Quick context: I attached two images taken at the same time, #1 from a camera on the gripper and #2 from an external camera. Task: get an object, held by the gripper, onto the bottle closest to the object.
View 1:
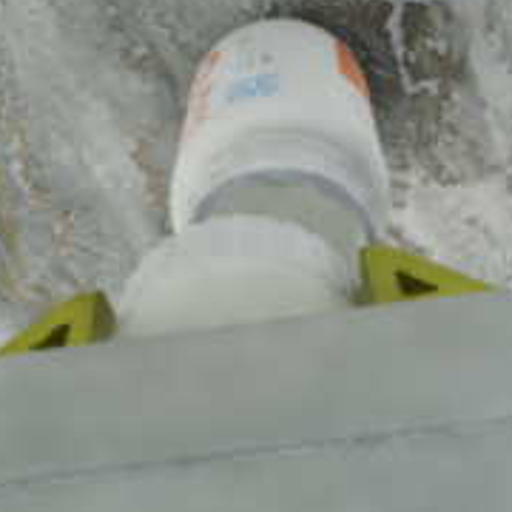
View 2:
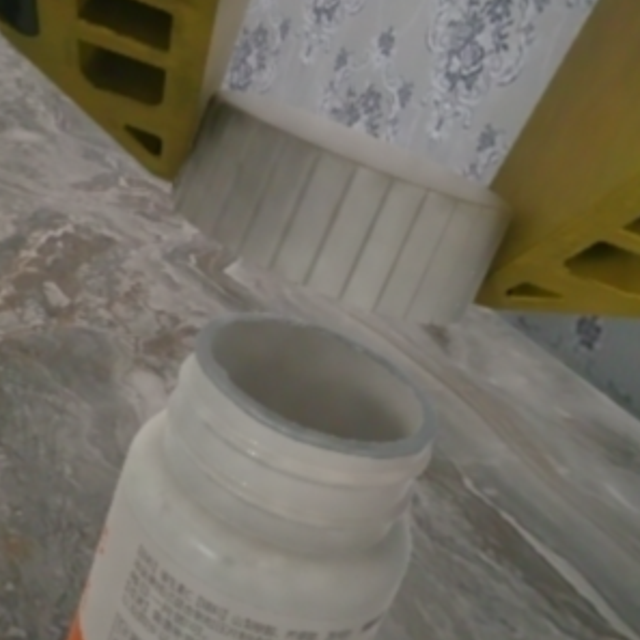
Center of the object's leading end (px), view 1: x=242, y=332
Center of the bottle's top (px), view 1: x=280, y=260
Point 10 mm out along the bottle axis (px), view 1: x=280, y=289
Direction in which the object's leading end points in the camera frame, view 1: [-0.02, -0.43, 0.90]
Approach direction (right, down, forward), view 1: [0.02, -0.54, 0.84]
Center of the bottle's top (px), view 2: x=316, y=374
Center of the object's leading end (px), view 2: x=314, y=250
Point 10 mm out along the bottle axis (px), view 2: x=340, y=313
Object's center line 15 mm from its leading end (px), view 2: x=359, y=146
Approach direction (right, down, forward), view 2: [-0.26, 0.89, 0.36]
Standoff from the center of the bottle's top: 18.3 mm
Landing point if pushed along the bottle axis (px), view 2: x=270, y=366
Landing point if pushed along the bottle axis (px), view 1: x=245, y=276
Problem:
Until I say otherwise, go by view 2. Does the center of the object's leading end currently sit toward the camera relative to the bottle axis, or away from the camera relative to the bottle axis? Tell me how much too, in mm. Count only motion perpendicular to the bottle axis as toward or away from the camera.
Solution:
Toward, 3.2 mm
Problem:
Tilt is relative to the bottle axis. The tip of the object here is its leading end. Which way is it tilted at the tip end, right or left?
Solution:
left
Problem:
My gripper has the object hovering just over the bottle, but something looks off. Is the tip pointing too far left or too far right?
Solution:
Too far left.
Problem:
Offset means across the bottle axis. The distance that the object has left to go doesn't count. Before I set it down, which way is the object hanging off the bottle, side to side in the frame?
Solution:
Left
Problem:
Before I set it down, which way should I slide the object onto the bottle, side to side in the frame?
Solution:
Right
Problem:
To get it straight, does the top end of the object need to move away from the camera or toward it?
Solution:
Toward
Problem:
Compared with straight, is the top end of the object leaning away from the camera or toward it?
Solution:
Away
